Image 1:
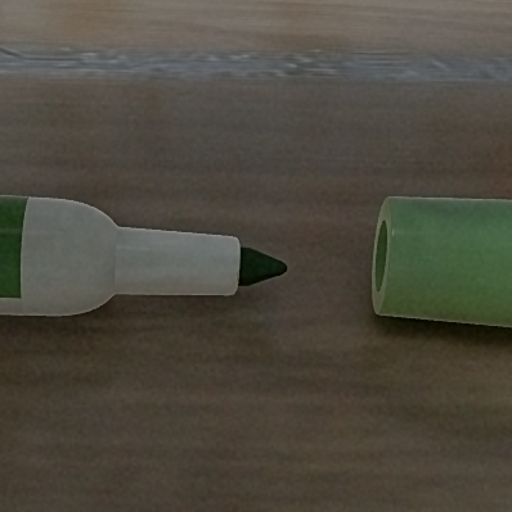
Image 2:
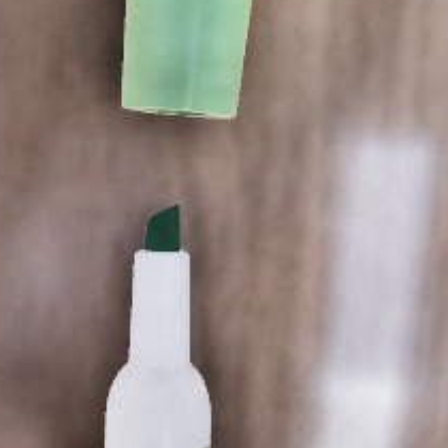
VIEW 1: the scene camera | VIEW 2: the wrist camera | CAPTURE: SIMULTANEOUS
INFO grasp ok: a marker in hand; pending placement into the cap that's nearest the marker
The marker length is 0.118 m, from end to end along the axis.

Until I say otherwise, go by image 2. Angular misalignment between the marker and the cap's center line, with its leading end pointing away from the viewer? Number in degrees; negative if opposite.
1
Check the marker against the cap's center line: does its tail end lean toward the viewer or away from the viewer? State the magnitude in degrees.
toward, 1°
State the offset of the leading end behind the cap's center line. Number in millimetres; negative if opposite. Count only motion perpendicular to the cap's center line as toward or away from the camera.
2.7
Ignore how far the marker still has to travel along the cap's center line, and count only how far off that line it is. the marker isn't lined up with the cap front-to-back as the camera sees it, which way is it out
back, away from the camera
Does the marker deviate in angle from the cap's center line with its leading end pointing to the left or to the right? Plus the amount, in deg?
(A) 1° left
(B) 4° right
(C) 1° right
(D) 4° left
D
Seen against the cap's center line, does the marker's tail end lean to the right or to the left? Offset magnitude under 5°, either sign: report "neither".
neither
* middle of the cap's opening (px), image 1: x=381, y=255
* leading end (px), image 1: x=286, y=268
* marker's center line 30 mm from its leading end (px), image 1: x=65, y=258
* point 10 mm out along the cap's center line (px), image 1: x=305, y=251
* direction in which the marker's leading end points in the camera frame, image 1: [1.00, 0.05, -0.02]
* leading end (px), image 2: x=169, y=204
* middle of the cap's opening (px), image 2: x=178, y=112
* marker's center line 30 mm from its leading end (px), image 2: x=163, y=408
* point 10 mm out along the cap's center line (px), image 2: x=171, y=188
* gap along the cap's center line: 12.2 mm
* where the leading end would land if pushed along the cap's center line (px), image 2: x=177, y=113
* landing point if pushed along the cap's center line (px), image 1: x=378, y=274
